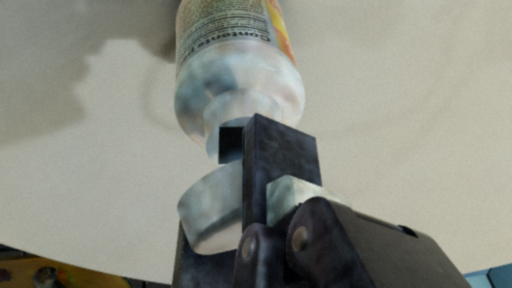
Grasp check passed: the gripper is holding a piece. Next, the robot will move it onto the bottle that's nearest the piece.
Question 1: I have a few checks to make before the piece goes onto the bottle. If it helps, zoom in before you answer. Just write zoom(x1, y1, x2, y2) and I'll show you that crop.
zoom(90, 18, 360, 288)
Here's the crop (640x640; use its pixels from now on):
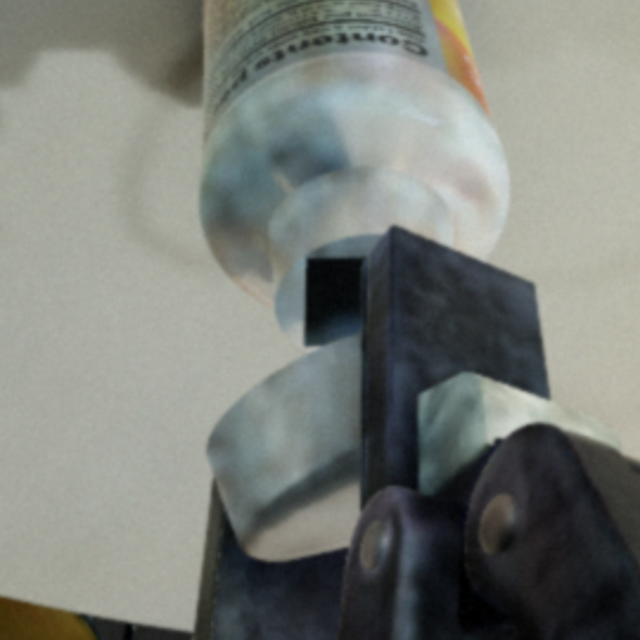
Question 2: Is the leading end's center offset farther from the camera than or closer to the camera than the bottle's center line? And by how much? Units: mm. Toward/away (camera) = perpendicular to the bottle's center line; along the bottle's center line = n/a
15.9 mm closer
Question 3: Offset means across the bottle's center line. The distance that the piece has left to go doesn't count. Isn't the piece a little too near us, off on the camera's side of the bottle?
Yes
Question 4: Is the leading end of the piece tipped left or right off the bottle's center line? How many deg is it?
16° left
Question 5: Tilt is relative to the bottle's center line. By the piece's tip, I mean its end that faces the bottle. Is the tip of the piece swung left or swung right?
It's swung left.
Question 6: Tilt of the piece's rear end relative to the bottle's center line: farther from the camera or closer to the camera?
farther
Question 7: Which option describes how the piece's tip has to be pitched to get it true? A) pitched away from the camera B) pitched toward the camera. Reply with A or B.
A
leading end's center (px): (349, 403)
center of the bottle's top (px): (368, 303)
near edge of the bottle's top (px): (361, 233)
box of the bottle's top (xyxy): [275, 234, 461, 363]
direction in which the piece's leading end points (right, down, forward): [-0.40, -0.81, 0.44]
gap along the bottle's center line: 32.7 mm
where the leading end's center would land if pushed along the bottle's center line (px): (331, 235)
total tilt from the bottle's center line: 23°
